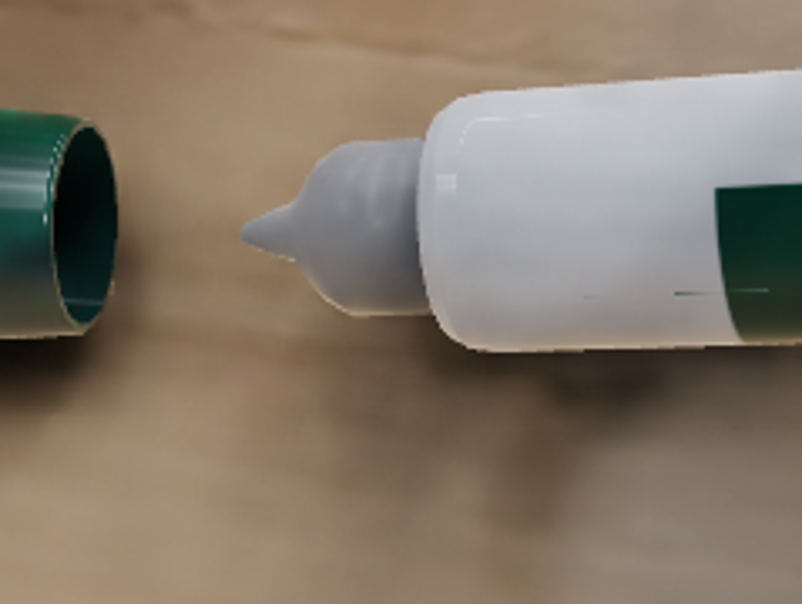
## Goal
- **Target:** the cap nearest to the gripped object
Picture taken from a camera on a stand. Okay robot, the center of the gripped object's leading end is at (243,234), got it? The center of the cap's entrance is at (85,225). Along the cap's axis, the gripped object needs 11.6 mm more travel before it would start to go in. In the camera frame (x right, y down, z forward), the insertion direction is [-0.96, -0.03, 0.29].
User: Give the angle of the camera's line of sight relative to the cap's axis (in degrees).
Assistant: 71

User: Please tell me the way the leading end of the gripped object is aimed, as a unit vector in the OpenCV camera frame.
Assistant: [-0.92, 0.04, 0.38]

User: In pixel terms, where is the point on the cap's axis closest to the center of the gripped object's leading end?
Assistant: (244,229)

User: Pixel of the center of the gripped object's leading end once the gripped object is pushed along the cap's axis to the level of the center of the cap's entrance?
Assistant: (84,230)

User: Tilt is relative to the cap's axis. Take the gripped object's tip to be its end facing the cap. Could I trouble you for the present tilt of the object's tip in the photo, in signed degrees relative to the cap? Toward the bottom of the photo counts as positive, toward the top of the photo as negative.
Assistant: +4°

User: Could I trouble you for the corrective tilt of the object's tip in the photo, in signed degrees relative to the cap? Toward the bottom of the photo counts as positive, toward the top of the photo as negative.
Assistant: -4°

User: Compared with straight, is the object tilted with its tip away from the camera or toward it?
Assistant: It's tilted with its tip away from the camera.

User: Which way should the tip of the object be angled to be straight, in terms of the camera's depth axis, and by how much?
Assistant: Toward the camera, 5°
